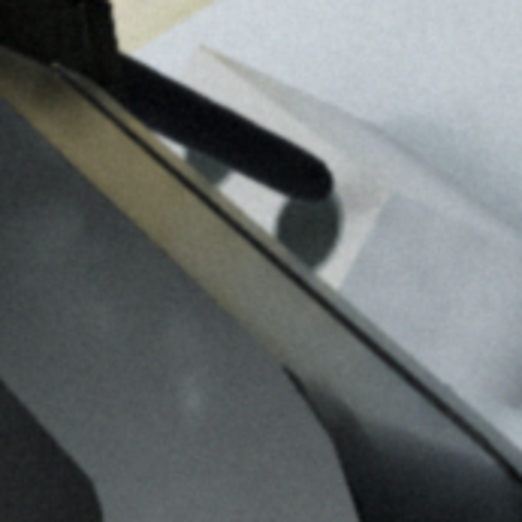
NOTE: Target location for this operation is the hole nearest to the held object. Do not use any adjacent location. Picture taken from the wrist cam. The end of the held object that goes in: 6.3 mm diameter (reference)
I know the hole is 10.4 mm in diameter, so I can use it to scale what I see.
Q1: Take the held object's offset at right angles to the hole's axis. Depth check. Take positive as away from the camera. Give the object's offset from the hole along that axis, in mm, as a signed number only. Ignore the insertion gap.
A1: -3.6
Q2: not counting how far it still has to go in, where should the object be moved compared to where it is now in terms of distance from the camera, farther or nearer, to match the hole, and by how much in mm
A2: farther, 3.6 mm
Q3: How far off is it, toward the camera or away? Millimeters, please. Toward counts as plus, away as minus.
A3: +3.6 mm
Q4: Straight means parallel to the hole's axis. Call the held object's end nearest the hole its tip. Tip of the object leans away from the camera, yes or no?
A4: Yes
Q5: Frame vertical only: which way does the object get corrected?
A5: Toward the bottom
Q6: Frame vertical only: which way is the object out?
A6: Toward the top
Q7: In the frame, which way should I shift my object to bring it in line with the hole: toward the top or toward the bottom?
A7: bottom
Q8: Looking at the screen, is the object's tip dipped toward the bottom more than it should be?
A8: Yes
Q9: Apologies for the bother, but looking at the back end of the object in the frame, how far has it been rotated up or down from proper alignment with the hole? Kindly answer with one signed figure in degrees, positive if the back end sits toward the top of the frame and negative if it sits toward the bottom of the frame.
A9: +3°
